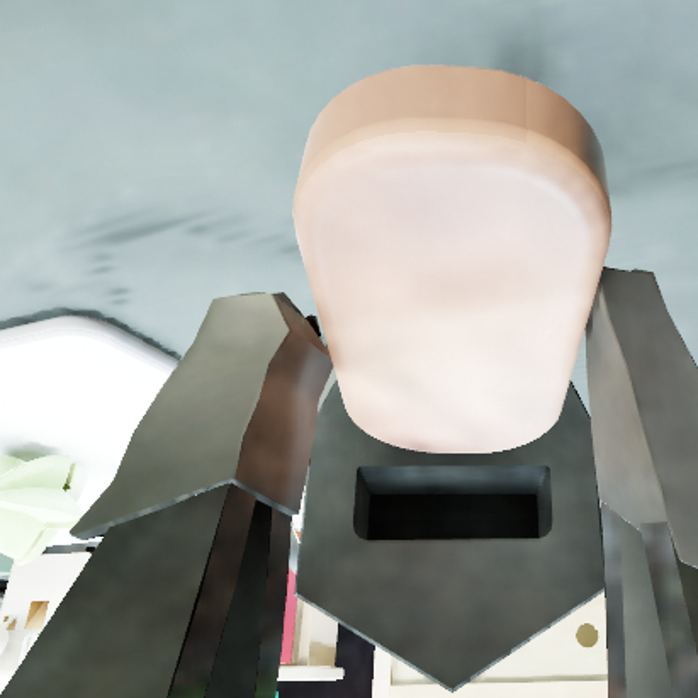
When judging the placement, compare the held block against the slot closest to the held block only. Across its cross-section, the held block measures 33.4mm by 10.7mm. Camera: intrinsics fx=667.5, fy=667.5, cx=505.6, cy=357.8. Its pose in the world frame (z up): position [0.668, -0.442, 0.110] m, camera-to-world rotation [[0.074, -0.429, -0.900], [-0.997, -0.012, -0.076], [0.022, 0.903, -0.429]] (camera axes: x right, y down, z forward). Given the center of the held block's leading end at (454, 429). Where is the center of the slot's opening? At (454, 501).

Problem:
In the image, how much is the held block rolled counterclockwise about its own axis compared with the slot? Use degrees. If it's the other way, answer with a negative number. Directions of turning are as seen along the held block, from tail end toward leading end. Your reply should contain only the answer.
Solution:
-2
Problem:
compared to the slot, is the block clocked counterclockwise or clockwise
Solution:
clockwise
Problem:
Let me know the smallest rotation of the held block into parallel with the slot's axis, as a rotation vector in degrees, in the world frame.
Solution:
[0, -7, 0]
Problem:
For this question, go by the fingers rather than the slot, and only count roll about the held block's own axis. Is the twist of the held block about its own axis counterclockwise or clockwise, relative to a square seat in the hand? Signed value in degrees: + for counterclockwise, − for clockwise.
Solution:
-1
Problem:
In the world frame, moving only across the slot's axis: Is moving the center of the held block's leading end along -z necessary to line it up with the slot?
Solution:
no
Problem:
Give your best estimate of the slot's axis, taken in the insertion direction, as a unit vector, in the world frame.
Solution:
[-1.00, 0.00, 0.00]
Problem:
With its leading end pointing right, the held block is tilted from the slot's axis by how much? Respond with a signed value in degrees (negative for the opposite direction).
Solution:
0
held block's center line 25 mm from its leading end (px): (455, 351)
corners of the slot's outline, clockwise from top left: (357, 466), (549, 465), (553, 538), (351, 540)
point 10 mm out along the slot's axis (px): (454, 488)
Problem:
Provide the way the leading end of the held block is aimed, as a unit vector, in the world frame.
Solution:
[-0.99, 0.00, 0.12]
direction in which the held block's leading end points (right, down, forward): [-0.07, 0.54, 0.84]
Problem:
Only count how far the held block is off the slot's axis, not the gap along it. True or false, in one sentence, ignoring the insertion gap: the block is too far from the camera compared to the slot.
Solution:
True, it is too far from the camera.
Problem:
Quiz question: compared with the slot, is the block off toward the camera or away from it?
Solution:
Away from it
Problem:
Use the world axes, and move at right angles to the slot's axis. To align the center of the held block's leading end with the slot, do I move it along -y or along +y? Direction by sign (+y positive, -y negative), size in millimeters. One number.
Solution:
0.0
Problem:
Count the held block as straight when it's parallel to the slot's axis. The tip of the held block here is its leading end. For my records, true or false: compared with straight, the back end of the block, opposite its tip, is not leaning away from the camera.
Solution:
False
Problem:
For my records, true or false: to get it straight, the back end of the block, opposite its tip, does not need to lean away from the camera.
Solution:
True
